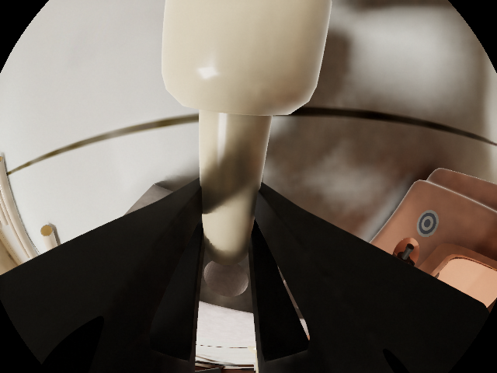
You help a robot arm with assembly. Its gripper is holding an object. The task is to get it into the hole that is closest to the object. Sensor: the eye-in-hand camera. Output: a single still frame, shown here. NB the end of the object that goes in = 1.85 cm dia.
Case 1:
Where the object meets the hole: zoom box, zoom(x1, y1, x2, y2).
zoom(70, 50, 380, 360)
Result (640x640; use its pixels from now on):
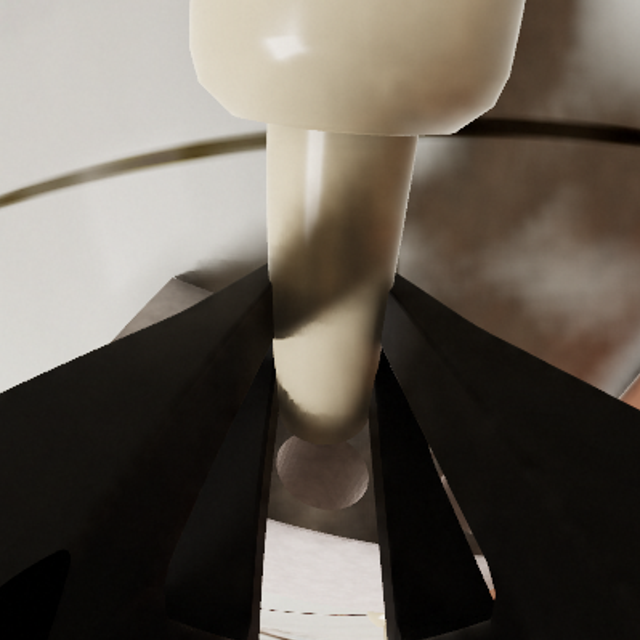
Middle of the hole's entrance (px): [323, 468]
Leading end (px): [323, 412]
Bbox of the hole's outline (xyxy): [276, 431, 368, 509]
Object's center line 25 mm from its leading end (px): [329, 304]
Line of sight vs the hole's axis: 36 degrees
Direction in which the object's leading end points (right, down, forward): [-0.11, 0.87, 0.49]
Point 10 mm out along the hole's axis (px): [337, 441]
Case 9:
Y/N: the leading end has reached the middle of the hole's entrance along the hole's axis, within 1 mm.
No
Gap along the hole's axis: 12 mm
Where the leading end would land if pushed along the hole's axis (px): [309, 445]
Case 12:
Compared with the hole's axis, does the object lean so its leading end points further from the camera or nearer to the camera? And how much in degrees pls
5 degrees further
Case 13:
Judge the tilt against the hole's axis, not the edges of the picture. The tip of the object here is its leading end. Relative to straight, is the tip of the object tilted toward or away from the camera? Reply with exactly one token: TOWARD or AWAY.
AWAY
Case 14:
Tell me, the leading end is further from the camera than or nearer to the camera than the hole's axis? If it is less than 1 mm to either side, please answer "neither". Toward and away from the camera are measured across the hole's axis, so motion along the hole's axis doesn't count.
Further
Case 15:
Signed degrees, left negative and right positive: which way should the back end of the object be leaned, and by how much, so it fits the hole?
+13°
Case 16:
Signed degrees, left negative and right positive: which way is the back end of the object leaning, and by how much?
-13°
